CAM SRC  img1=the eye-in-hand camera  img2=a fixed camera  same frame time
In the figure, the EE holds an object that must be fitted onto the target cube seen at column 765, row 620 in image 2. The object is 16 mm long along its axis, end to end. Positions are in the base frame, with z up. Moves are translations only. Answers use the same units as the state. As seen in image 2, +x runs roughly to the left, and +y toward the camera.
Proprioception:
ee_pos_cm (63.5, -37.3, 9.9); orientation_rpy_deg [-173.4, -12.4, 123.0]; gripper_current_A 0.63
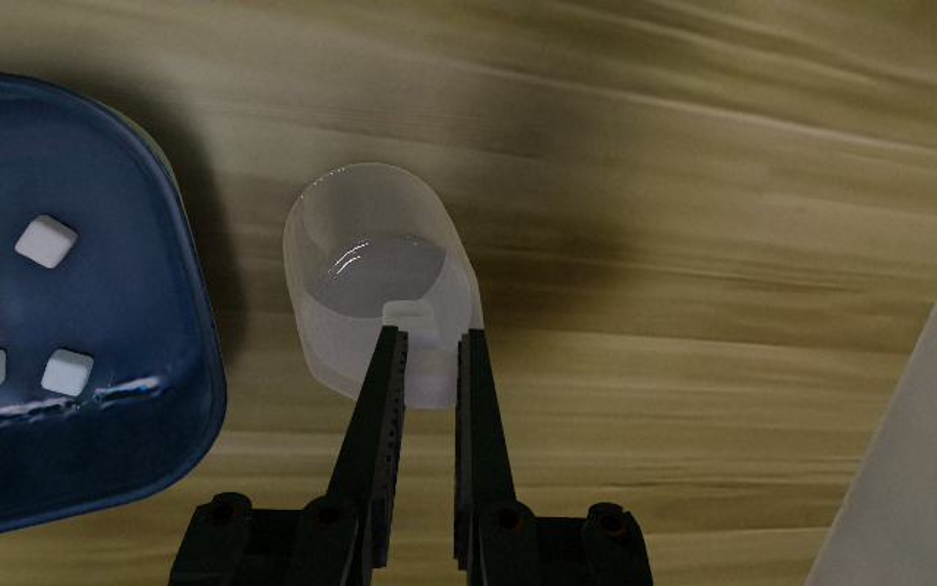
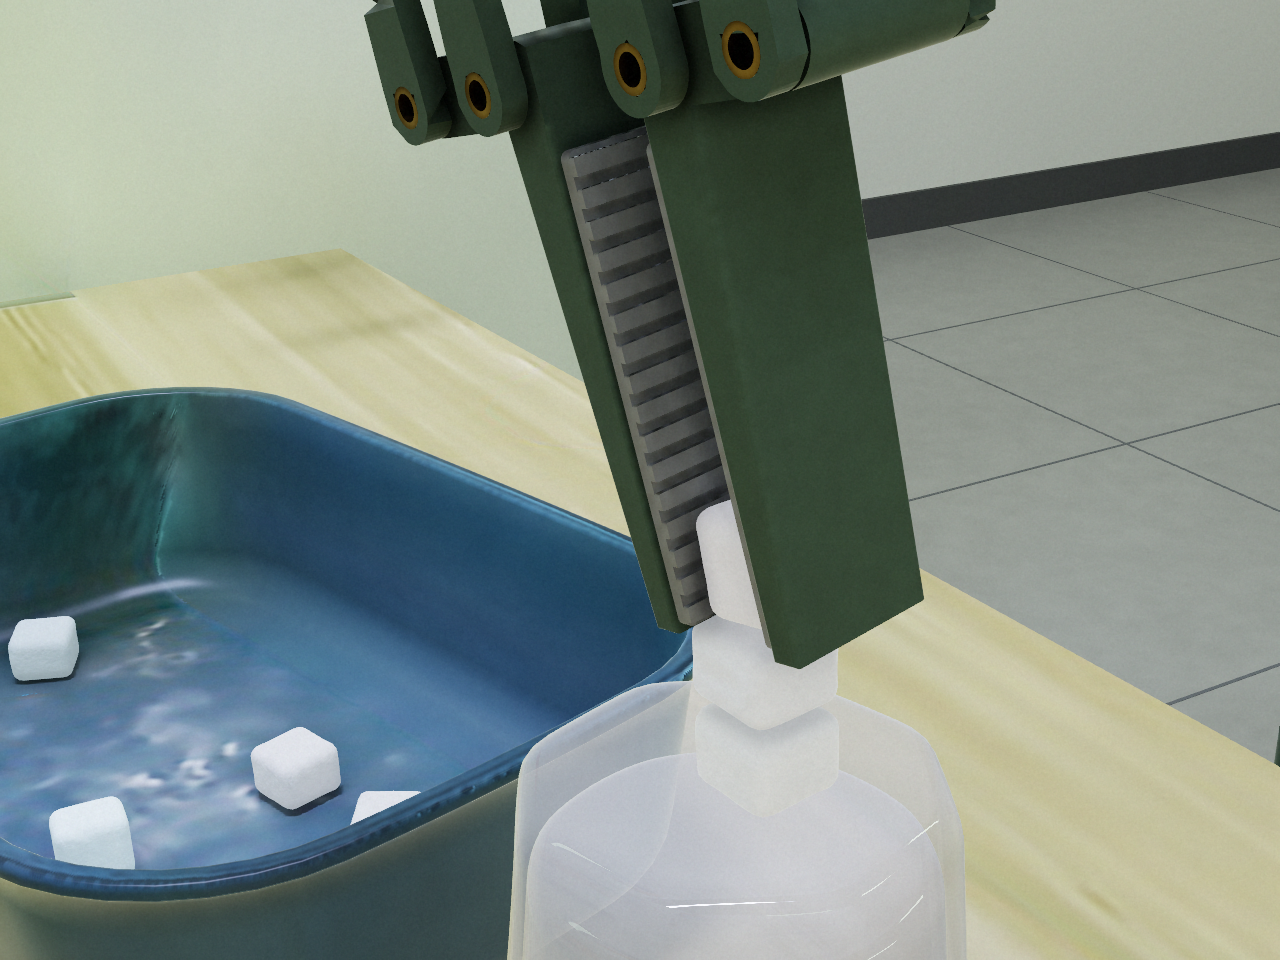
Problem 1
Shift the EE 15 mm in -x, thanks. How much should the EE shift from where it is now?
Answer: (-1.5, 0.0, 0.0)

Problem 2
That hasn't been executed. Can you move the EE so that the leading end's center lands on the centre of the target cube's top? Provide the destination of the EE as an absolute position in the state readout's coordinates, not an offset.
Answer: (63.6, -37.8, 9.6)
